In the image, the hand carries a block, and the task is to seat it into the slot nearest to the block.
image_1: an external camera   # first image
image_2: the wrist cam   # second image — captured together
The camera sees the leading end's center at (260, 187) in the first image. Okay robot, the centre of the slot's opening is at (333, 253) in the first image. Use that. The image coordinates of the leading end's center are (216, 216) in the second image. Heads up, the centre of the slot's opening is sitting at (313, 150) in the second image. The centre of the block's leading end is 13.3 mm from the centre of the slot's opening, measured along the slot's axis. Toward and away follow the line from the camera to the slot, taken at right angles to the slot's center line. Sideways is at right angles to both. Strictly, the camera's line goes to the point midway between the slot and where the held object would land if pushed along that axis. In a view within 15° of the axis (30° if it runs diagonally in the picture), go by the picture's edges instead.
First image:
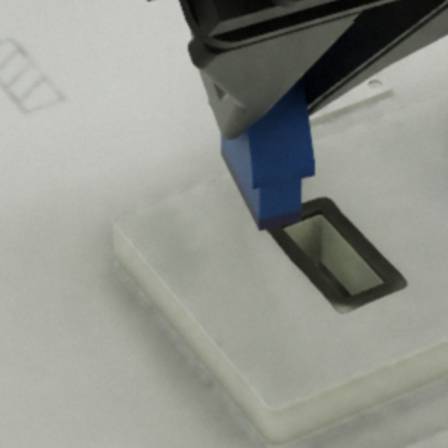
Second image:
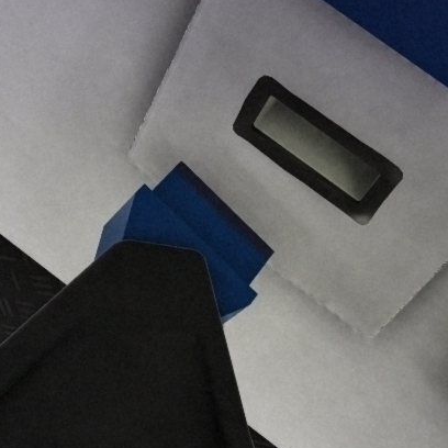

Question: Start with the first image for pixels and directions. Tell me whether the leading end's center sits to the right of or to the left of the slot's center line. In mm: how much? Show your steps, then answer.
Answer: Leading end at (260, 187), slot at (333, 253)
Gap along the axis ≈ 13.3 mm
Pushed straight in, it lands at (261, 253)
Its miss has a component of 71.4 px left
Scale that way ≈ 6.59 px/mm
Offset = 71.4 / 6.59 = 10.8 mm
Answer: 10.8 mm left
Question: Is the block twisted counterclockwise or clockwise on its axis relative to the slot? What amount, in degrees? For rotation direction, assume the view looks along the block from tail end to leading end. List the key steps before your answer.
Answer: Across its leading end, its midline runs from (239, 192) to (281, 183)
Matched to the slot, that would run from (241, 194) to (279, 180)
So it's rolled about 12° clockwise
Answer: 12° clockwise
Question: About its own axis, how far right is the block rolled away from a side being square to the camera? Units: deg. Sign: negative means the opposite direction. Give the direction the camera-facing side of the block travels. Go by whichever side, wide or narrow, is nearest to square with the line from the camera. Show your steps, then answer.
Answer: Across its leading end, its midline runs from (239, 192) to (281, 183)
Square to the camera, that would run from (238, 187) to (282, 187)
So it's rolled about 19° right
Answer: +19
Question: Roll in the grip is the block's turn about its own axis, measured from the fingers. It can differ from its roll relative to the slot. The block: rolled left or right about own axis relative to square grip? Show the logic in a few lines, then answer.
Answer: Across its leading end, its midline runs from (239, 192) to (281, 183)
Square in the fingers, that would run from (240, 193) to (280, 181)
So it's rolled about 6° left
Answer: Left
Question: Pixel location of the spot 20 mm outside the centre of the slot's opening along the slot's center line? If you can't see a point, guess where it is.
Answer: (333, 152)
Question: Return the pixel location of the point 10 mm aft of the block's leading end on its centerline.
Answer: (260, 136)
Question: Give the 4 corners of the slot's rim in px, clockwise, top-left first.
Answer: (279, 225), (321, 208), (387, 281), (345, 298)
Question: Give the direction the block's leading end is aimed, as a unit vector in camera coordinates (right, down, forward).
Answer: [0.00, 0.78, 0.62]
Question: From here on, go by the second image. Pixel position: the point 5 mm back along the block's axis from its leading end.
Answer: (199, 236)
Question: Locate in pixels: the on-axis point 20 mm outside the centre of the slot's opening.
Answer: (251, 226)
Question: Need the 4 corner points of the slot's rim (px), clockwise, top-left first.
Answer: (269, 93), (382, 173), (356, 206), (249, 128)
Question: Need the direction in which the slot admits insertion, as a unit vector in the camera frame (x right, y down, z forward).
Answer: [0.52, -0.55, 0.66]
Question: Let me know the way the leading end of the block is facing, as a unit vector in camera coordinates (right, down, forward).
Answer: [0.51, -0.55, 0.67]
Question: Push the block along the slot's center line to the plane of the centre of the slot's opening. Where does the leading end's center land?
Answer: (257, 169)
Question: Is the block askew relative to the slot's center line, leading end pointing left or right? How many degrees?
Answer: 0°
